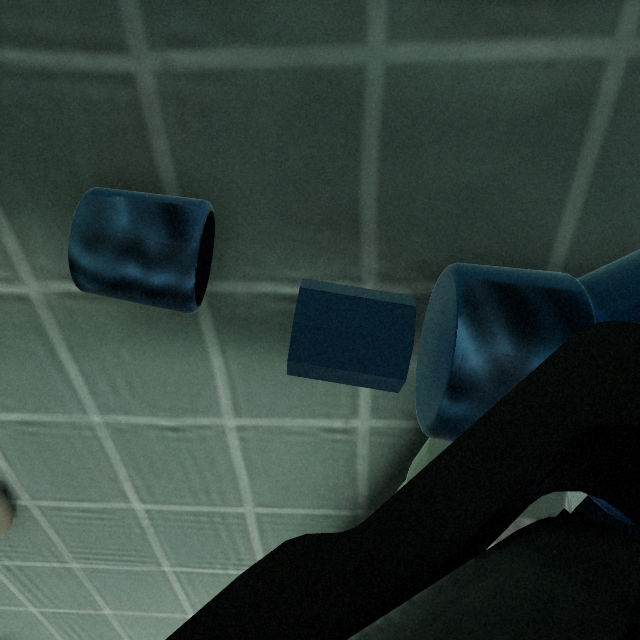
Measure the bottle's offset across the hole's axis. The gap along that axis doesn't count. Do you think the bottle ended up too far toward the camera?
Yes
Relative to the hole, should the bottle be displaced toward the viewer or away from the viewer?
Away from the viewer
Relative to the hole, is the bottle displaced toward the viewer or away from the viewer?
Toward the viewer
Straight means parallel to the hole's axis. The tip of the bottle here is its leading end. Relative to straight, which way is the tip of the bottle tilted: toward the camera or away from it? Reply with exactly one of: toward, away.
away
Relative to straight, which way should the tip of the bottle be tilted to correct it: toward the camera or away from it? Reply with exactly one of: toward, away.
toward
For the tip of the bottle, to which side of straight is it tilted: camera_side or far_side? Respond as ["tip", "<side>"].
["tip", "far_side"]
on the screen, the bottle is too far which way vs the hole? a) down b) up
a
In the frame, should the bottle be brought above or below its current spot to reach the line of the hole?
Above
